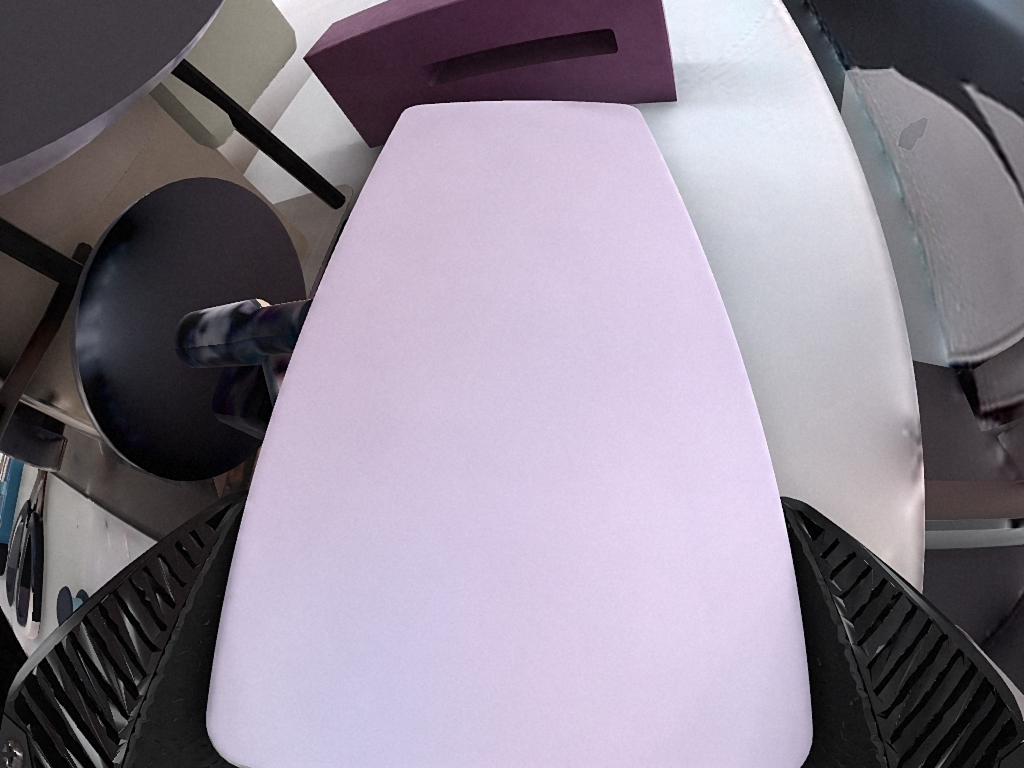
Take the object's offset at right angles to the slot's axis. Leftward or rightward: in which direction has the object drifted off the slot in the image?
Rightward

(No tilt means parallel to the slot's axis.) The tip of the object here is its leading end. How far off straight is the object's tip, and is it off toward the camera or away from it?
17°, away from the camera

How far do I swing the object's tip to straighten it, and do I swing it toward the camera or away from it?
17°, toward the camera

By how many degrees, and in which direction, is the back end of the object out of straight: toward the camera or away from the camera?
17°, toward the camera

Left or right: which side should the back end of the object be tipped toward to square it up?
Left

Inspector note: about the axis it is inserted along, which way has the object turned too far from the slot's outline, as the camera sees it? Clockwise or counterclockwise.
clockwise

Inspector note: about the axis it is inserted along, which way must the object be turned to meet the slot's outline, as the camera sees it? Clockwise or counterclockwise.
counterclockwise

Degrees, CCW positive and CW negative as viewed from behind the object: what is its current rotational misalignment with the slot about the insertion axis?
-16°
